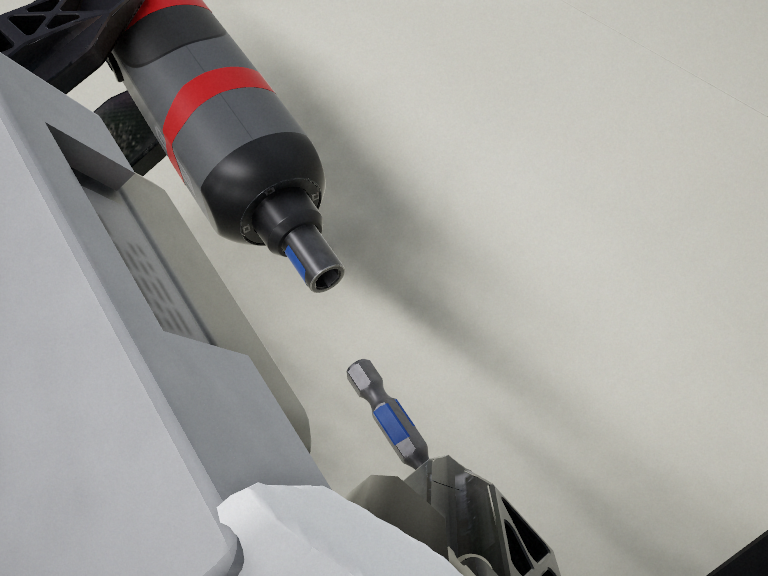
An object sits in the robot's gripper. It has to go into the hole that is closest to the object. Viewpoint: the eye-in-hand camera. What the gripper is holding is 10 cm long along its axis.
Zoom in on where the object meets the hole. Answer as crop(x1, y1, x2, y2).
crop(180, 240, 440, 500)
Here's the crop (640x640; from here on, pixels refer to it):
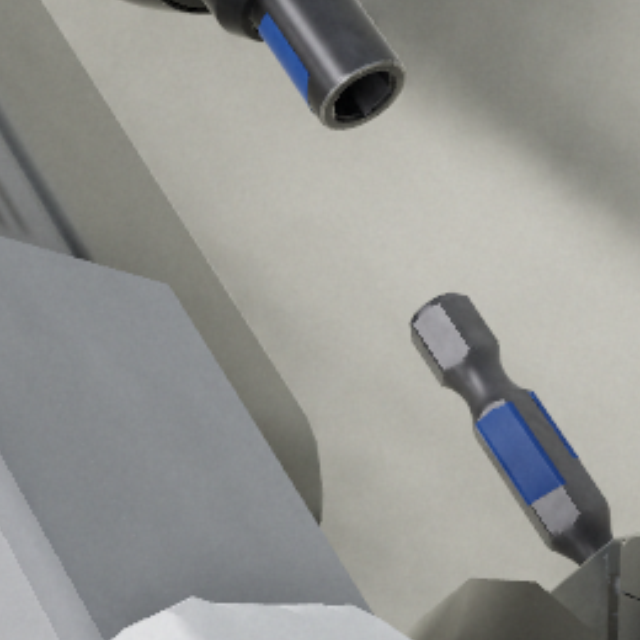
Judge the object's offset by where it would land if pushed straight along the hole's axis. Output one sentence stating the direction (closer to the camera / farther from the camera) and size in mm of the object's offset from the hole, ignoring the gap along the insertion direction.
The object is 2 mm farther from the camera.
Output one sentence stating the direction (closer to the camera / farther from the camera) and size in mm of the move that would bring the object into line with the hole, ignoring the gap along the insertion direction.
Move it 2 mm closer to the camera.
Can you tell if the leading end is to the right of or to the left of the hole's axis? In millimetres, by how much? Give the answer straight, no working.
left, 6 mm
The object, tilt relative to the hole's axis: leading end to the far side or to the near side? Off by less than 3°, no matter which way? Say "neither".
neither
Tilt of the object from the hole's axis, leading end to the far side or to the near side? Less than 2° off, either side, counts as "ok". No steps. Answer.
ok
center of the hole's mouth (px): (364, 96)
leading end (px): (433, 309)
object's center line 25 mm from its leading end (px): (575, 520)
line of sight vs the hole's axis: 60.4°
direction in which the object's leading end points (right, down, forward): [-0.53, -0.73, 0.43]
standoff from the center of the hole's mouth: 23 mm
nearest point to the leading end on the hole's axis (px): (481, 265)
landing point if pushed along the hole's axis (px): (319, 139)
